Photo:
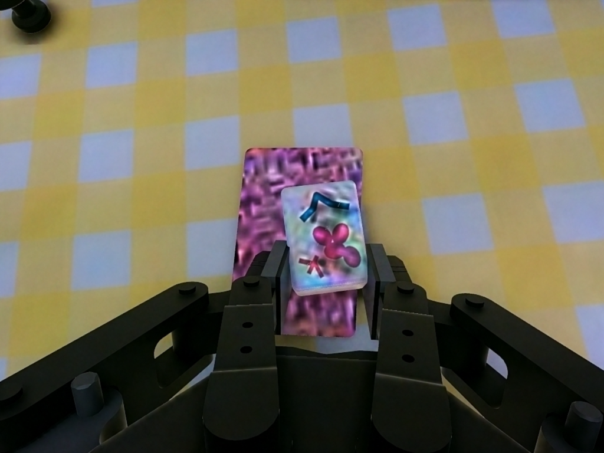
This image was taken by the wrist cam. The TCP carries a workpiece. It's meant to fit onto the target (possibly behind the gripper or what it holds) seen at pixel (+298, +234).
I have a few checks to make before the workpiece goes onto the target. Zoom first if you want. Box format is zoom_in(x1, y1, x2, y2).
zoom_in(190, 20, 550, 380)
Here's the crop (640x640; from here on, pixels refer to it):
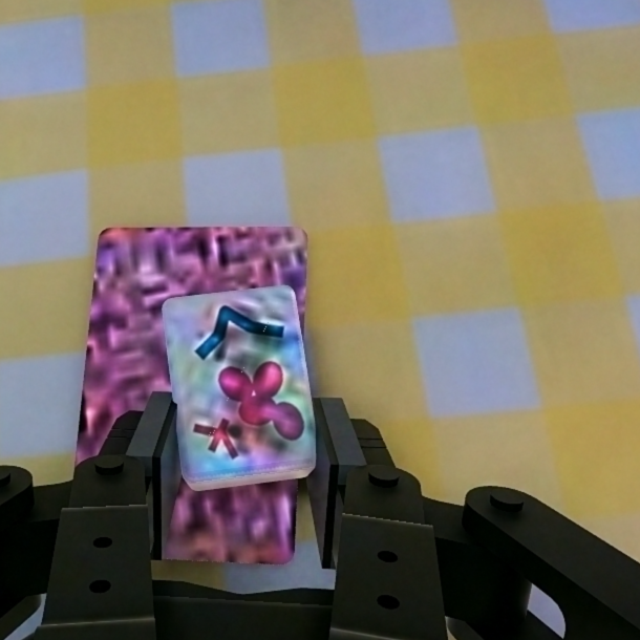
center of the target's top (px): (193, 381)
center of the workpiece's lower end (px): (238, 399)
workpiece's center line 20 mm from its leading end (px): (238, 379)
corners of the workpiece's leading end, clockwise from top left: (169, 326), (287, 312), (312, 478), (186, 492)
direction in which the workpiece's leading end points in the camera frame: [0.06, 0.27, 0.96]
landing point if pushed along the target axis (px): (238, 402)

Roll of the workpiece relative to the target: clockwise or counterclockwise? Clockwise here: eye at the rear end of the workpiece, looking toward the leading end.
counterclockwise

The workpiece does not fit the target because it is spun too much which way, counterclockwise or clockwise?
counterclockwise

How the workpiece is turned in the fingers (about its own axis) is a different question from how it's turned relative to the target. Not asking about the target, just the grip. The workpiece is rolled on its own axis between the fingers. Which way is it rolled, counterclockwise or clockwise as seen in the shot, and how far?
Counterclockwise, 8.9°

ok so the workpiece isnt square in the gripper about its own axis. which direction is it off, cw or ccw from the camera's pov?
ccw

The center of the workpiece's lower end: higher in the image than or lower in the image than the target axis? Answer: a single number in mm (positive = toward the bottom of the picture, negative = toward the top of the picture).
5.6

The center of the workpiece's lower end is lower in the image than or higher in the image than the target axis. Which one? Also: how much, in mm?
lower, 5.6 mm

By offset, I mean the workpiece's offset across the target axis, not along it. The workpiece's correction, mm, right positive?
-11.6 mm

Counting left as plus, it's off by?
-11.6 mm

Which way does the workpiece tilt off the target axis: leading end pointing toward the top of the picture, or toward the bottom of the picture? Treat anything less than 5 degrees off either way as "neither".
neither
